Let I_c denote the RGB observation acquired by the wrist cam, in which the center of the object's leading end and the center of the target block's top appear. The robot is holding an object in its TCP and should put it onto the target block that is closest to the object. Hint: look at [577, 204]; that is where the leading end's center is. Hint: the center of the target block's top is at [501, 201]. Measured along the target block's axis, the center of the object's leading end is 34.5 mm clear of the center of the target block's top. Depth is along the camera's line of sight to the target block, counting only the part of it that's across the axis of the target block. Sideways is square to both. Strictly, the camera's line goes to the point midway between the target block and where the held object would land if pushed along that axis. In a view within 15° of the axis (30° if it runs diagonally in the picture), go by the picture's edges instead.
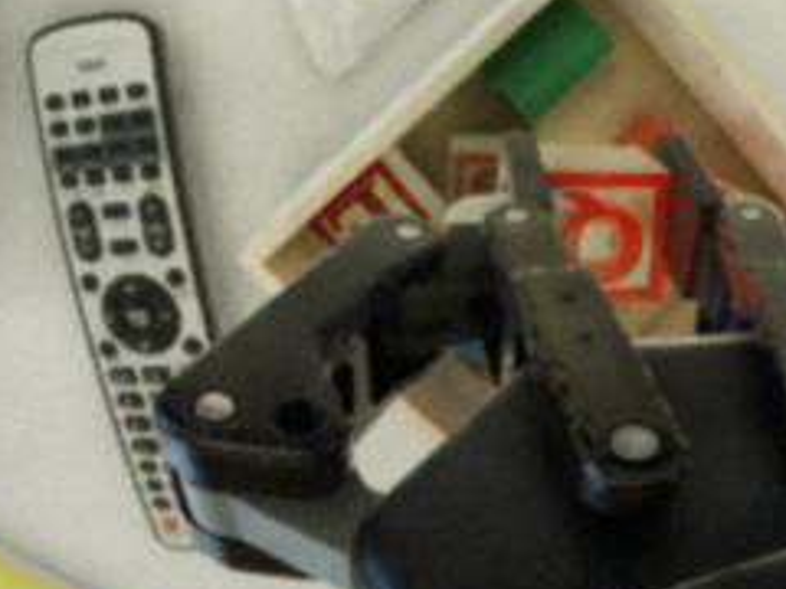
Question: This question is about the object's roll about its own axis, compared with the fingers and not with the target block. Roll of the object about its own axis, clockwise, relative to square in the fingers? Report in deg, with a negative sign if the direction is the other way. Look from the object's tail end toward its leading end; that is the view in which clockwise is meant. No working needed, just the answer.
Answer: 0

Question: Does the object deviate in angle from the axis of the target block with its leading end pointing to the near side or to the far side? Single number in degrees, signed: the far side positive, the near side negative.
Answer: 0

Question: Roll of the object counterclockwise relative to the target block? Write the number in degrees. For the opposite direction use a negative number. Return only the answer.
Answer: 0
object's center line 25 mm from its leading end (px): [596, 233]
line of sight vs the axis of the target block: 15°
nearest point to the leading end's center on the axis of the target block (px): [511, 236]
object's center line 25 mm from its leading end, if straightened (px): [596, 233]
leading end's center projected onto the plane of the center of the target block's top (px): [556, 174]
